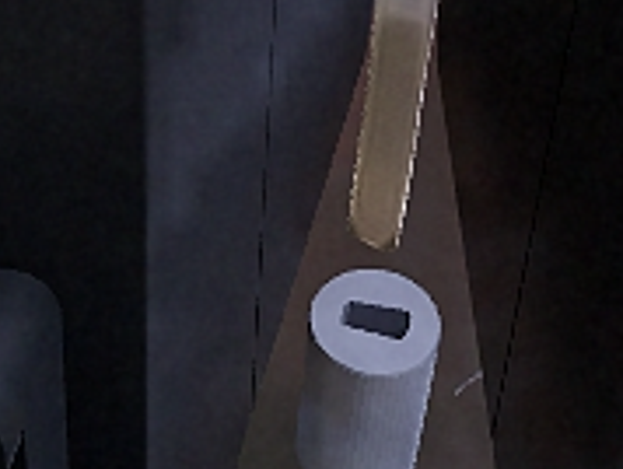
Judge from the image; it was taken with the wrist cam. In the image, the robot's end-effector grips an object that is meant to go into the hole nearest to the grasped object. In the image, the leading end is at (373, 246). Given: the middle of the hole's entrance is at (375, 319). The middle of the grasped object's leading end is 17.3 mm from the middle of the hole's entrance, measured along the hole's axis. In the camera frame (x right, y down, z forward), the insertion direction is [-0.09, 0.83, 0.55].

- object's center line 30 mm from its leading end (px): (401, 46)
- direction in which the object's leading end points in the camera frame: [-0.08, 0.83, 0.55]
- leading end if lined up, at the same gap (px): (389, 224)
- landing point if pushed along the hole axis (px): (359, 342)
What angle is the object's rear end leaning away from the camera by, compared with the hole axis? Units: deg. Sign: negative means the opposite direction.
-0.1
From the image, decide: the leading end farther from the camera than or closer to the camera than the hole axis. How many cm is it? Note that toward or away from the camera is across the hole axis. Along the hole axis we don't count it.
closer, 0.40 cm
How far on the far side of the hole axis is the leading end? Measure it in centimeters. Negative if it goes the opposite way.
-0.40
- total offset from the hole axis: 0.43 cm
